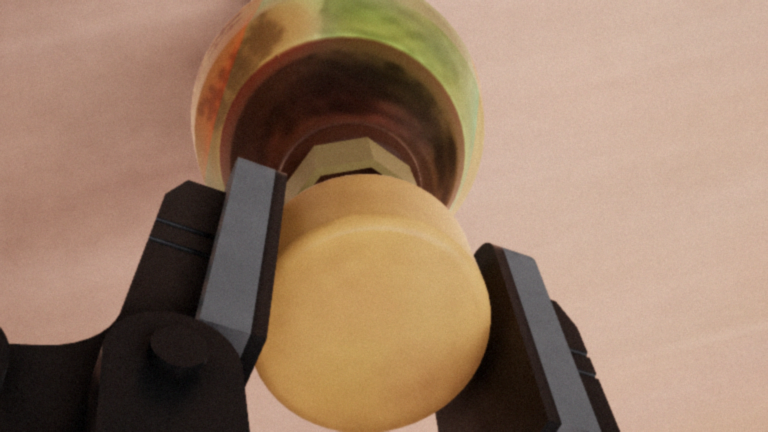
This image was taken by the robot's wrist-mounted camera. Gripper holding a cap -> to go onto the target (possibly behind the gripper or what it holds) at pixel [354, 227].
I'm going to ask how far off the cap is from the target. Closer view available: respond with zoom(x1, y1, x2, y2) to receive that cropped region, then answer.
zoom(60, 0, 470, 410)
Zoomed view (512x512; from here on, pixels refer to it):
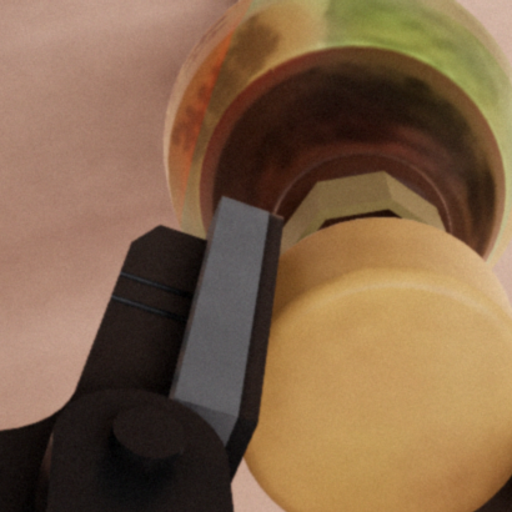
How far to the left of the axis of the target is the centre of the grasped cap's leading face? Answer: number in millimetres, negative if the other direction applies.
0.3
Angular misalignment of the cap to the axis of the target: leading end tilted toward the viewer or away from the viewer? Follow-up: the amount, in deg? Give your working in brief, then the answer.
Leading end at (376,344)
10 mm back along its center line: (385,385)
If it were straight, that would be at (384,387)
The difference has a component of 1.5 px toward the viewer
At about 8.53 px/mm, that's 1.5 / 8.53 = 0.2 mm
Its tail end leans asin(0.2 / 10) = 1° that way, so its leading end points away from the viewer
=> away, 1 degree
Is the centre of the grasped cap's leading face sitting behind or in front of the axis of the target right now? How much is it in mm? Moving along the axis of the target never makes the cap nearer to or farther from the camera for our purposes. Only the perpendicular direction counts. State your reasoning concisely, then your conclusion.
Leading end at (376,344), target at (368,284)
Gap along the axis ≈ 29.7 mm
Pushed straight on, it lands at (360,250)
Its miss has a component of 35.2 px toward the viewer
Scale that way ≈ 6.66 px/mm
Offset = 35.2 / 6.66 = 5.3 mm
=> in front, 5.3 mm
